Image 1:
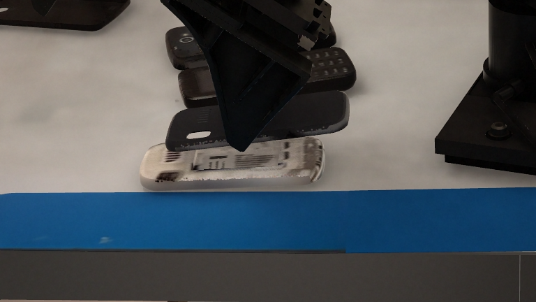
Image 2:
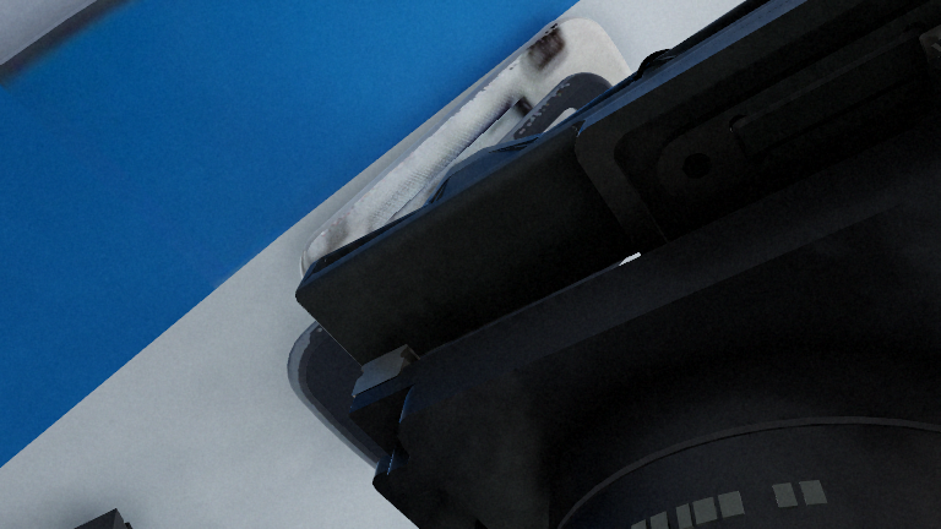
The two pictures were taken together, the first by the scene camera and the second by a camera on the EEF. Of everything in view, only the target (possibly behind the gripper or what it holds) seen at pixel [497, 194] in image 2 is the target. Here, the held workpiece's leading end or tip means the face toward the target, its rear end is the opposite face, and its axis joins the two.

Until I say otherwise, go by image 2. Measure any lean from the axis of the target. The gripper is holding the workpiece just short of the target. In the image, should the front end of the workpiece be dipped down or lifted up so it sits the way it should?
up

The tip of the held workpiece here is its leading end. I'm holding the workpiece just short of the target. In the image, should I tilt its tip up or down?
Up

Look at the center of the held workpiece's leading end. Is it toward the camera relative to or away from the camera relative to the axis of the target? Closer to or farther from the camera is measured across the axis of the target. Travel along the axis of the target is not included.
toward

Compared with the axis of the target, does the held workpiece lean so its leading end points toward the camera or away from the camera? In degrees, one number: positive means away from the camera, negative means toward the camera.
-3

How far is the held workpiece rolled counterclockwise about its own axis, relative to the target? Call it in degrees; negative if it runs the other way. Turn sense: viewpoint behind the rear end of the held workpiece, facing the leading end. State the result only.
0

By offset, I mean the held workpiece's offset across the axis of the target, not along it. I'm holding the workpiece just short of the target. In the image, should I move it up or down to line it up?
up

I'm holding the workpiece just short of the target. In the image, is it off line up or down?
down
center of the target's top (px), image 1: (231, 155)
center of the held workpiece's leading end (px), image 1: (258, 123)
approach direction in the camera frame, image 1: [0.09, 0.88, 0.47]
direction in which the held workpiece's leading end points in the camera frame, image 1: [0.17, 0.87, 0.46]
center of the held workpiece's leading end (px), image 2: (497, 270)
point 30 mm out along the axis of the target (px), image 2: (547, 205)
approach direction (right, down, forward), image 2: [-0.40, -0.19, 0.90]
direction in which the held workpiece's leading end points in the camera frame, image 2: [-0.46, -0.13, 0.88]
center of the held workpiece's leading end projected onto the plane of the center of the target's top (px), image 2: (471, 258)
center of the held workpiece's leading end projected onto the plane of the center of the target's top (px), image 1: (260, 147)
